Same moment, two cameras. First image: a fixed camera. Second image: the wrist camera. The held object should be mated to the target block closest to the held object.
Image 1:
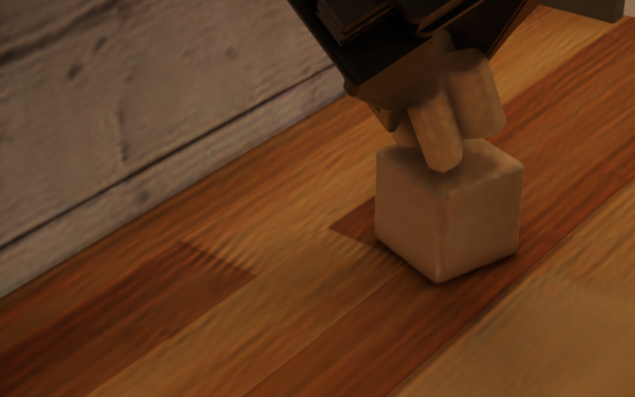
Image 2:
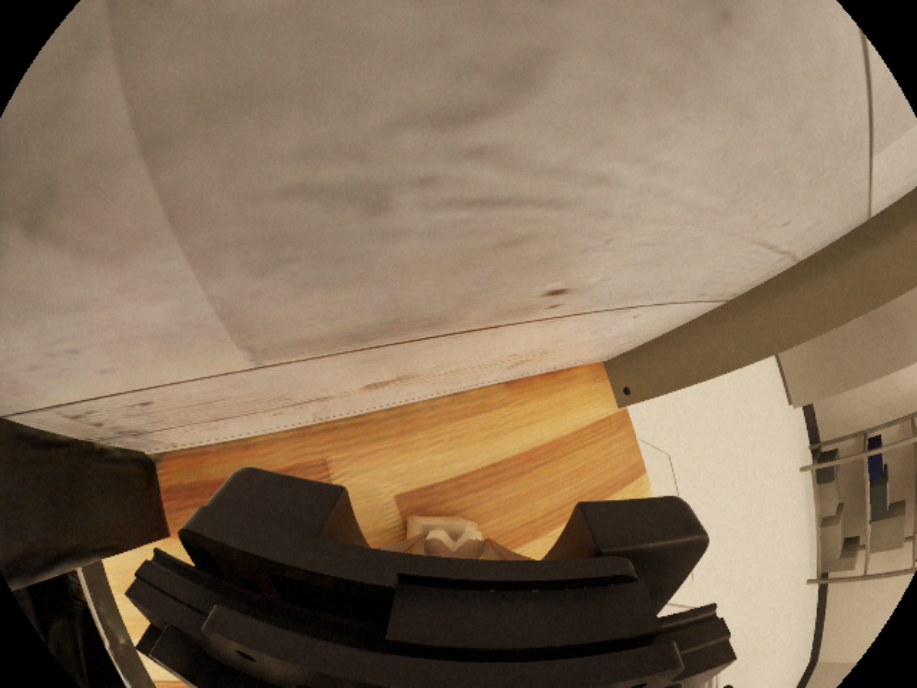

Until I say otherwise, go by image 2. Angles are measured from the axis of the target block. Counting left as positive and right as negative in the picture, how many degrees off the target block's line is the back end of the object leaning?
22°

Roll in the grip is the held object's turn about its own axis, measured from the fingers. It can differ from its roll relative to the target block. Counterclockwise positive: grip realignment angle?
-3°

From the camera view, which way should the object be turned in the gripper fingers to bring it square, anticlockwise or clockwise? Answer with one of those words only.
clockwise

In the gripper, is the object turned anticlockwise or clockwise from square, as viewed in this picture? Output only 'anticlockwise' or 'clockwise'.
anticlockwise
